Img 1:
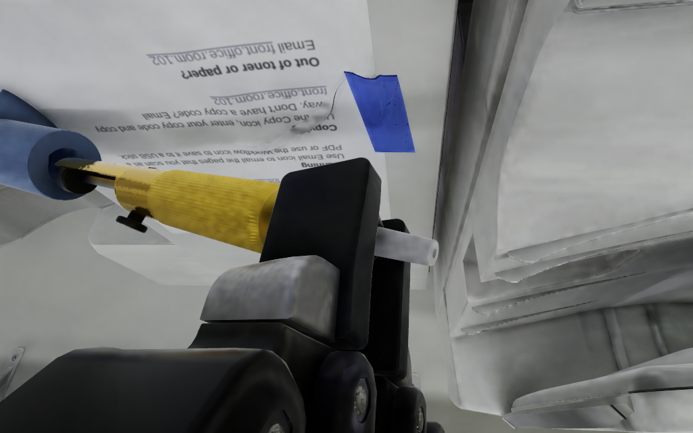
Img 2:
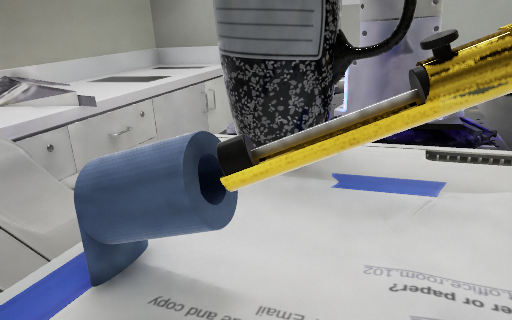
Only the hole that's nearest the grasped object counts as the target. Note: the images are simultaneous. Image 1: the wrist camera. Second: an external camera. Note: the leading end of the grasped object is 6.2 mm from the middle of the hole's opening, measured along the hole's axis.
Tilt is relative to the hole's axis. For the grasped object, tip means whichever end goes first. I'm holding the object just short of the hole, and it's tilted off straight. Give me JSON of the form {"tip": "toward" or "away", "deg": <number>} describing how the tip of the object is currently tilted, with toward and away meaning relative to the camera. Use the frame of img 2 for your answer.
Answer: {"tip": "toward", "deg": 13}
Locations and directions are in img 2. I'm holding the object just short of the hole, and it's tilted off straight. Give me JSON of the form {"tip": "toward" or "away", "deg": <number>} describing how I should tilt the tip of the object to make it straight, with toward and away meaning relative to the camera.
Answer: {"tip": "away", "deg": 13}
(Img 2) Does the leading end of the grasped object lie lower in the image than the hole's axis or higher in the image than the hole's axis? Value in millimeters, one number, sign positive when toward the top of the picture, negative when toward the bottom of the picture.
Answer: 2.9
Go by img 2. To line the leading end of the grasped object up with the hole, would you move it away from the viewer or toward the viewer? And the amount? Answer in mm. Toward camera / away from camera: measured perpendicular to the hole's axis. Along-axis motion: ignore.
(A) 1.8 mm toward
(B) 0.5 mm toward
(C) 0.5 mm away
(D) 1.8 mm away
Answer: D
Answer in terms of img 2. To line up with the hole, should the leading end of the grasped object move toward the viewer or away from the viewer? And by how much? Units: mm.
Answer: 1.8 mm away
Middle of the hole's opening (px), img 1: (68, 166)
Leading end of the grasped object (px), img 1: (73, 174)
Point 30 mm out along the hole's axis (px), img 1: (109, 175)
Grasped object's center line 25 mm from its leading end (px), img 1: (94, 178)
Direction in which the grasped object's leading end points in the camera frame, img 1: [-0.82, -0.15, 0.56]
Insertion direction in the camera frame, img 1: [-0.93, -0.20, 0.32]
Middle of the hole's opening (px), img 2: (213, 179)
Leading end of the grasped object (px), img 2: (223, 168)
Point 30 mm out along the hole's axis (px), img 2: (290, 164)
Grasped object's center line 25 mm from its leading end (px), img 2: (291, 143)
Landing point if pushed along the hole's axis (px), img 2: (208, 171)
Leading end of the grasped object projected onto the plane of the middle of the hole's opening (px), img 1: (65, 172)
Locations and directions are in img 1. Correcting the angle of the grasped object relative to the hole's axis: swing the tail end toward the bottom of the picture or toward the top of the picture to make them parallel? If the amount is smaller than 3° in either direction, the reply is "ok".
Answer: ok
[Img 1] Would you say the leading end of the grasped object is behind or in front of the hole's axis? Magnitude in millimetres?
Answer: 0.3 mm in front
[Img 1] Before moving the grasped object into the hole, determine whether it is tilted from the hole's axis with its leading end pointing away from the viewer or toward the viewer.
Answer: Away
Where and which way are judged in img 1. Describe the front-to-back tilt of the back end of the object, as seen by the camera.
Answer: Leaning toward the camera
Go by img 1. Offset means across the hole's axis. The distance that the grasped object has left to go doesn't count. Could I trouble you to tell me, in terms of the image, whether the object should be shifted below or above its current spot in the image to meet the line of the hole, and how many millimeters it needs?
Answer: Above, 3.4 mm
